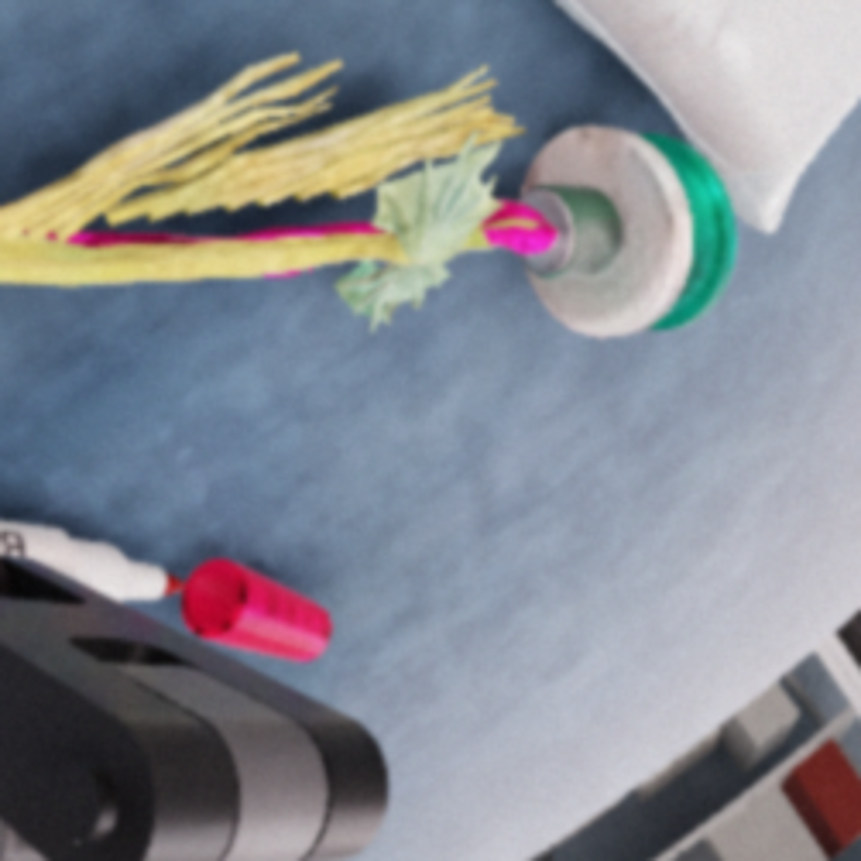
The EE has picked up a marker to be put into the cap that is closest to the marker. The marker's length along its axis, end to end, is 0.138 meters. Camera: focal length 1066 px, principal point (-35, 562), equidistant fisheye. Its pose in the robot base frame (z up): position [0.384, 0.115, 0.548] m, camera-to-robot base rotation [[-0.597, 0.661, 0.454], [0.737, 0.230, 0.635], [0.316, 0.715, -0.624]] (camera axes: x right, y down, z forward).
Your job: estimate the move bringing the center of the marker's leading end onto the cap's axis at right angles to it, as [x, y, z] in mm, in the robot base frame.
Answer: [0.5, 0.0, -0.3]

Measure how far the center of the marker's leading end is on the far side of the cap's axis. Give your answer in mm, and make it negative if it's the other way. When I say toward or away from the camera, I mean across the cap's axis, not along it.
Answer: -0.5

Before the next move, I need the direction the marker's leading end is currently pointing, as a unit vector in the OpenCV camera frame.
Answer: [0.85, 0.09, 0.51]

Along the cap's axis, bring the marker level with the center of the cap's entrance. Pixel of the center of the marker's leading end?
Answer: (215, 597)

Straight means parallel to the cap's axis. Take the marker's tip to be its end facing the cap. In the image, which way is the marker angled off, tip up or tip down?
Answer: Tip up

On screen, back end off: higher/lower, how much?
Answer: Lower, 10.1°

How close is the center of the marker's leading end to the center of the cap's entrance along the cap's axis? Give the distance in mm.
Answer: 11.4 mm

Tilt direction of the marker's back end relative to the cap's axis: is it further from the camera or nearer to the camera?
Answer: Further

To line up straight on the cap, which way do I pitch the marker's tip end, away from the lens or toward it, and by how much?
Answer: Away from the lens, 7.4°

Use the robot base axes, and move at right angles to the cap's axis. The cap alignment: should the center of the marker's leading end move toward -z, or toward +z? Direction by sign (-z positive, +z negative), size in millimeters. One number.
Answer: 0.3

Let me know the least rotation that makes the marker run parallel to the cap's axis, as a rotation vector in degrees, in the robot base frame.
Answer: [-1, 0, -12]

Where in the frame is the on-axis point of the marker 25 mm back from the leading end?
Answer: (82, 575)

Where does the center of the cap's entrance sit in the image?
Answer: (213, 598)

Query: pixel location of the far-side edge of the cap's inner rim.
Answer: (190, 589)

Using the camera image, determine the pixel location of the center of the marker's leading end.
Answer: (182, 585)
